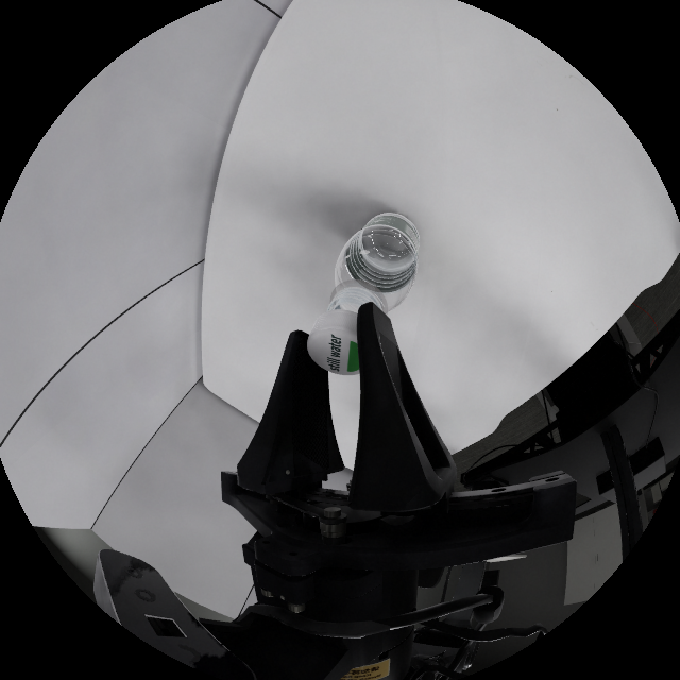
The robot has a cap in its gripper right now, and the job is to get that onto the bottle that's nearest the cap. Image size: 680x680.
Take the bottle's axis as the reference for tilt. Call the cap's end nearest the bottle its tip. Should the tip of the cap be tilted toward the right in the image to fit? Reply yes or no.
yes

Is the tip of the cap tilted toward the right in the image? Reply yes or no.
no

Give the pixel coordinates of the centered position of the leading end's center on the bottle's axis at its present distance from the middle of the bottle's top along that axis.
[345, 331]

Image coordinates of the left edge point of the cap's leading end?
[314, 323]

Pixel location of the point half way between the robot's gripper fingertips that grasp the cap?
[338, 329]

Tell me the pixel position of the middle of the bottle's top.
[349, 324]

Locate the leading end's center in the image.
[345, 335]

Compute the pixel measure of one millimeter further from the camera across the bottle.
1.6

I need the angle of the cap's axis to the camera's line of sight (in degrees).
45.4°

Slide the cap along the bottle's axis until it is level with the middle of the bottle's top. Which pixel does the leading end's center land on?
[349, 328]

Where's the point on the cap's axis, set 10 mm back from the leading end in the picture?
[340, 351]

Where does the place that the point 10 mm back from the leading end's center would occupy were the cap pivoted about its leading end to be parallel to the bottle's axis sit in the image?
[339, 349]

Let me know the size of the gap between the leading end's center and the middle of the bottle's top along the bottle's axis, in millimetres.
6 mm

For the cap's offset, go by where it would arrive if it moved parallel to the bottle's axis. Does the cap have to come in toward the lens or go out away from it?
in

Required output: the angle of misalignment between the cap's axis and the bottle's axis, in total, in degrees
7.7°
